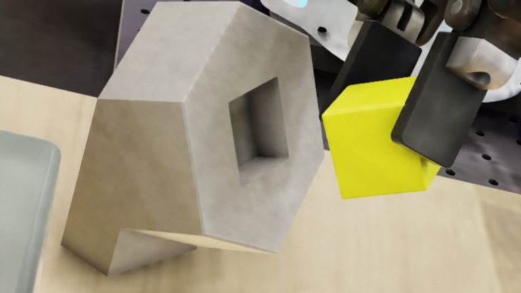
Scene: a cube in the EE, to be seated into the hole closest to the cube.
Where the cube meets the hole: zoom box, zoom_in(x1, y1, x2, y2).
zoom_in(160, 0, 430, 270)
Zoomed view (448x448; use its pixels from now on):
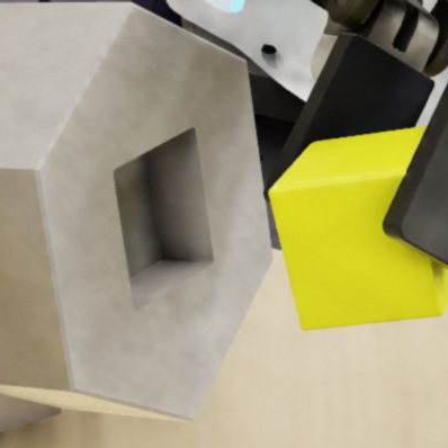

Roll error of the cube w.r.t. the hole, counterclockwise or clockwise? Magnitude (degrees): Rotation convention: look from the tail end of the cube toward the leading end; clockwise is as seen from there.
counterclockwise, 2 deg

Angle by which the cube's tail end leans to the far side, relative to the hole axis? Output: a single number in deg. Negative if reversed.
+10

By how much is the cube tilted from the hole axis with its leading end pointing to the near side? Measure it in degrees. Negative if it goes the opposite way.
+10

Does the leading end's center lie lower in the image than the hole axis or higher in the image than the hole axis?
lower

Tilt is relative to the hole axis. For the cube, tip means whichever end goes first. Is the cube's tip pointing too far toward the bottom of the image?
Yes

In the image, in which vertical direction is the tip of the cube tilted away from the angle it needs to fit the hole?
Down

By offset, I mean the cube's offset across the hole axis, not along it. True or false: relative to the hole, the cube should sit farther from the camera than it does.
False

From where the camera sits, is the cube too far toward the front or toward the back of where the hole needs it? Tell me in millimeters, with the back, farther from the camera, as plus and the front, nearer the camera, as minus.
+1.0 mm

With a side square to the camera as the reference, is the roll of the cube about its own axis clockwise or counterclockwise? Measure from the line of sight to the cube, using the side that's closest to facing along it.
counterclockwise

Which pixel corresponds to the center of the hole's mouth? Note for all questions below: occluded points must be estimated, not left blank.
(165, 218)

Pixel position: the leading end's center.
(305, 235)

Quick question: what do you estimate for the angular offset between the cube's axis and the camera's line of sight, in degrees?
70 deg

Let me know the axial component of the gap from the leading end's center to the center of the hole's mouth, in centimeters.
3.26 cm

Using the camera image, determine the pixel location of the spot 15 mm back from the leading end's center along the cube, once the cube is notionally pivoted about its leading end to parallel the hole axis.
(373, 238)

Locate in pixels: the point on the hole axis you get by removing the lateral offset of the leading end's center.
(303, 225)

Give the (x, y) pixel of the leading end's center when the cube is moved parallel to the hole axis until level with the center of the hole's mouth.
(167, 227)

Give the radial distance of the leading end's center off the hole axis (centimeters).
0.21 cm
